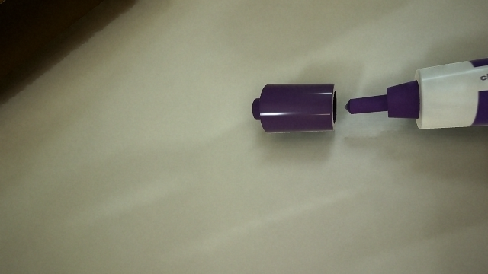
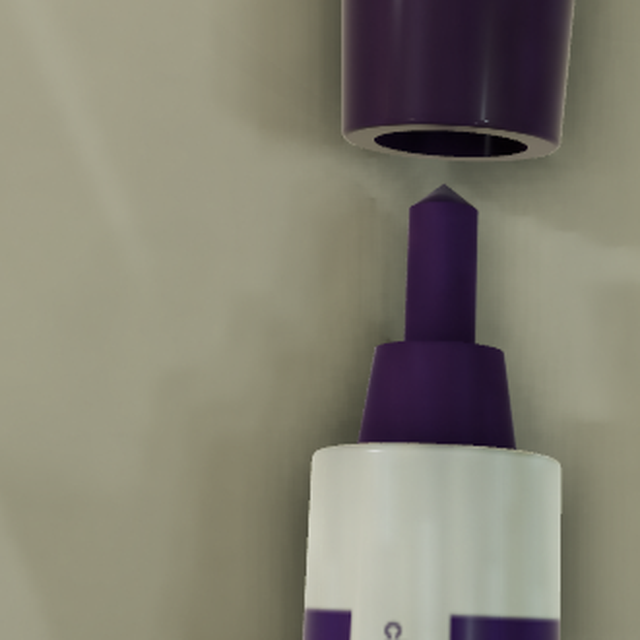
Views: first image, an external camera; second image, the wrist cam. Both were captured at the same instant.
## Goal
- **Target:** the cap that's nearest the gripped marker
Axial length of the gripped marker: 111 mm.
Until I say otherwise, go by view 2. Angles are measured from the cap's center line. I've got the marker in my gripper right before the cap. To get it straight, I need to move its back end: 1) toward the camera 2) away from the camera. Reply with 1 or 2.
2

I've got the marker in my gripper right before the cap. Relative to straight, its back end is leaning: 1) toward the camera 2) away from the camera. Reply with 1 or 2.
1
